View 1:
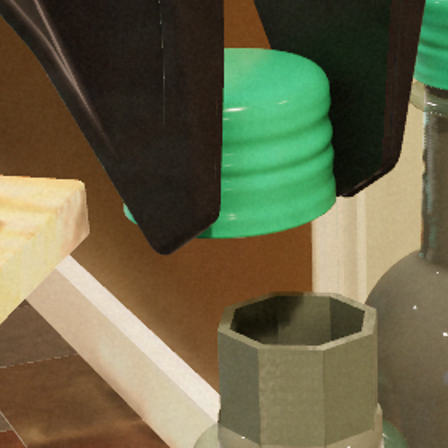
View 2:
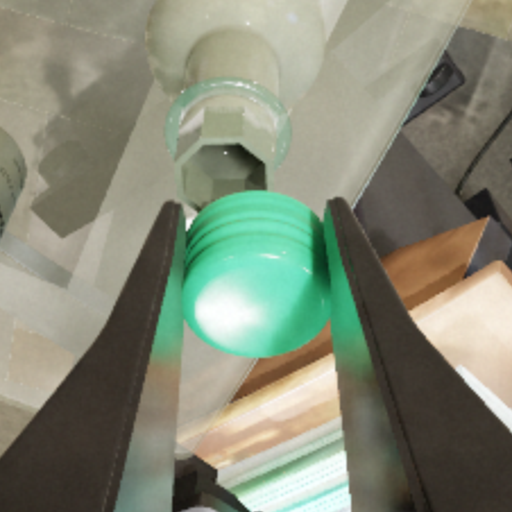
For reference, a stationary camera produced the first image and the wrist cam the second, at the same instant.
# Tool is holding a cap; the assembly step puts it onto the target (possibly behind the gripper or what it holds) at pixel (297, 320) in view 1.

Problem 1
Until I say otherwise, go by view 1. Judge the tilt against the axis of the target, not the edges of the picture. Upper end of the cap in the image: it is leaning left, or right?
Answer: left
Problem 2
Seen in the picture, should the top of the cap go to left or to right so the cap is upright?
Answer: right
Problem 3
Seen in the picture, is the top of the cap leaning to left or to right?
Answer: left
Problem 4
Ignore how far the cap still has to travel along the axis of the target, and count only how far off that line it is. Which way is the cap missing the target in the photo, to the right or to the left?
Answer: It's missing it to the left.
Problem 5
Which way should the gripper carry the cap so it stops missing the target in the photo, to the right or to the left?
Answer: It should carry it to the right.
